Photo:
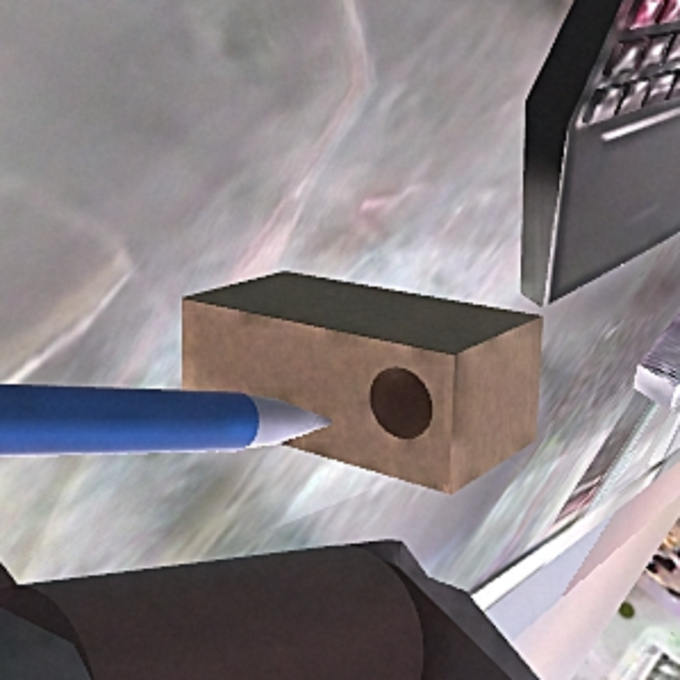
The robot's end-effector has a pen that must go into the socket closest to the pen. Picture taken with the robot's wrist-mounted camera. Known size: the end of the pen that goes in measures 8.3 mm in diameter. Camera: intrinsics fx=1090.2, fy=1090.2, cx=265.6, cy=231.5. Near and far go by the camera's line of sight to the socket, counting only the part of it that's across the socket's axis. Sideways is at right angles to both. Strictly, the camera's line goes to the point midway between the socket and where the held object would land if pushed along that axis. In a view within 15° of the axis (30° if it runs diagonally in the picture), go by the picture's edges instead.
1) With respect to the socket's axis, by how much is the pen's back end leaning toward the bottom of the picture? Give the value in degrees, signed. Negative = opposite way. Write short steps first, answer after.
Leading end at x=329, y=421
50 mm back along its center line: x=87, y=420
If it were straight, that would be at x=97, y=527
The difference has a component of 101.0 px toward the top of the picture
At about 8.08 px/mm, that's 101.0 / 8.08 = 12.5 mm
Its back end leans asin(12.5 / 50) = 14° that way, so its leading end points toward the bottom of the picture
Answer: -14

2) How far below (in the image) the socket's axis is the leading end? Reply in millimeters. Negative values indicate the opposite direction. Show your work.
Leading end at x=329, y=421, socket at x=400, y=403
Gap along the axis ≈ 20.6 mm
Pushed straight in, it lands at x=397, y=390
Its miss has a component of 12.6 px toward the top of the picture
Scale that way ≈ 5.84 px/mm
Offset = 12.6 / 5.84 = 2.2 mm
Answer: -2.2

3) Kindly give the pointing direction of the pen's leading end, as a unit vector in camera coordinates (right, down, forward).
[0.65, 0.13, 0.75]

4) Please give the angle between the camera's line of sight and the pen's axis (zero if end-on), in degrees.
37 degrees

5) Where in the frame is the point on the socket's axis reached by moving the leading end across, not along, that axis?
x=332, y=435
